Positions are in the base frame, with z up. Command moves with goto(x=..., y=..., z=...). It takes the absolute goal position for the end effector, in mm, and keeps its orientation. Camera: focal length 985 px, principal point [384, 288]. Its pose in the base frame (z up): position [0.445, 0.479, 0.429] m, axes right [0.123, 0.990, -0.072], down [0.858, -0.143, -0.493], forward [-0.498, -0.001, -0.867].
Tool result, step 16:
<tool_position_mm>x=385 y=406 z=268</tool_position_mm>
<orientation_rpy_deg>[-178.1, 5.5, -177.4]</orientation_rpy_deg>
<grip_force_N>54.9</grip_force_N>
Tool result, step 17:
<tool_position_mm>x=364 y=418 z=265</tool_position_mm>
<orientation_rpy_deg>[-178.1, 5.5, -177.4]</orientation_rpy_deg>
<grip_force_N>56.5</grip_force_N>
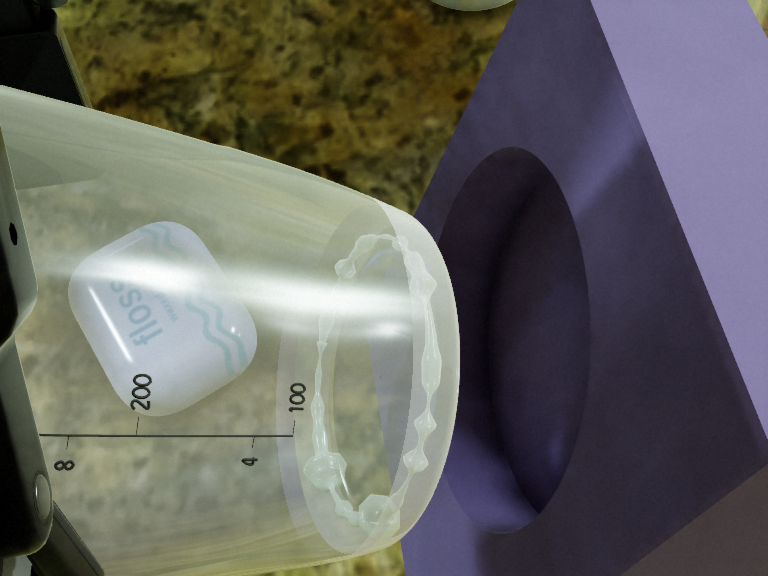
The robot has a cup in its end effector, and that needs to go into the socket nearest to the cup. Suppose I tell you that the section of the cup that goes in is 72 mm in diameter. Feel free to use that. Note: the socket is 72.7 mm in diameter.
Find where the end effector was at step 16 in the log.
x=385 y=406 z=268

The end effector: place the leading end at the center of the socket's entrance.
goto(x=363, y=439, z=274)

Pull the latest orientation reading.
[-178.1, 5.5, -177.4]
